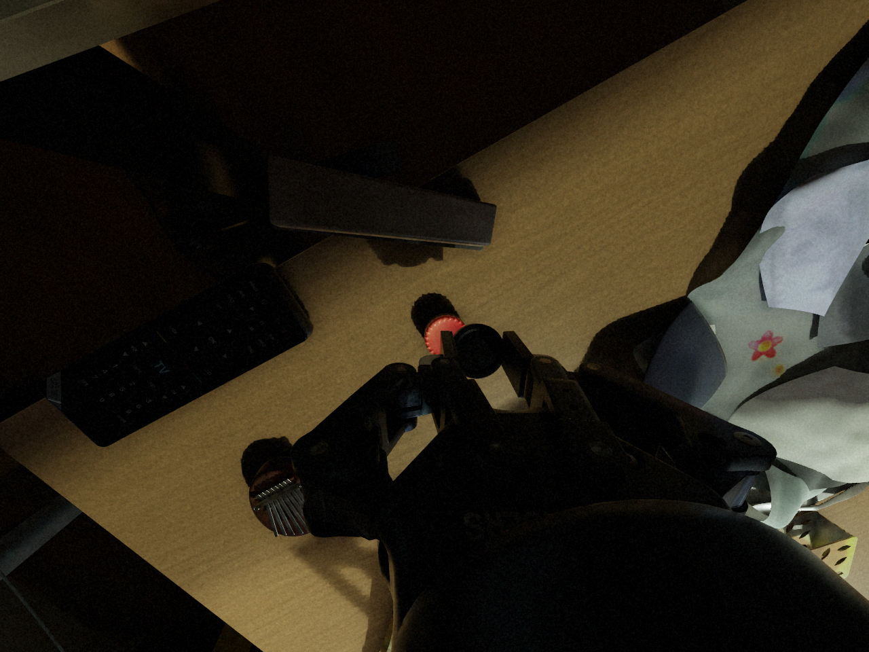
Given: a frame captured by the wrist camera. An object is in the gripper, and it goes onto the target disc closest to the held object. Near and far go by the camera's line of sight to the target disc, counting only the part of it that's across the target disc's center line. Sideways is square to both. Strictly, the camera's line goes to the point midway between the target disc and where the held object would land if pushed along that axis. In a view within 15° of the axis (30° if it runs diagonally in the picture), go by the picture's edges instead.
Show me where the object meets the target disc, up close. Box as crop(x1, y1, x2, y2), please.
crop(400, 260, 550, 410)
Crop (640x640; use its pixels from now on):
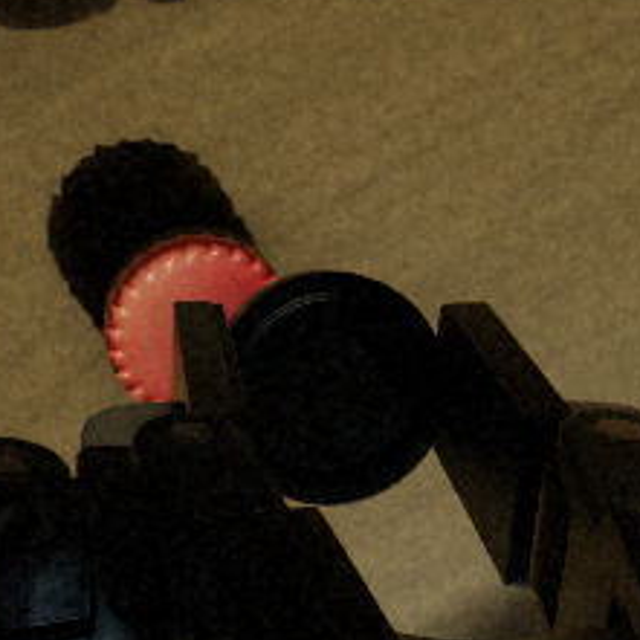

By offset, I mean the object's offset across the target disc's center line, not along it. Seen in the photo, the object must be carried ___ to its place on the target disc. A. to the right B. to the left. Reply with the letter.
B

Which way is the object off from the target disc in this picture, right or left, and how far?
Right, 13 mm

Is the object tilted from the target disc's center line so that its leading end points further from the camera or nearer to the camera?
Further

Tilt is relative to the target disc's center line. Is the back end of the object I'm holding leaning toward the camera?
Yes.

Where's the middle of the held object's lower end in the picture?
(322, 382)

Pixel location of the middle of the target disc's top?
(201, 334)

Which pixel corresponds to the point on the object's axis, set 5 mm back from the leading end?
(329, 388)

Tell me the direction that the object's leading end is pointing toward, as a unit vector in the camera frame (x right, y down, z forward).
[-0.04, -0.06, 1.00]

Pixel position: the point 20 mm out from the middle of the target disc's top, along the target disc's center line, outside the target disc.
(220, 377)

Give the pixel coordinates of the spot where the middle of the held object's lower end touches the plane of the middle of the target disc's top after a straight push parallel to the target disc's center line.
(274, 308)
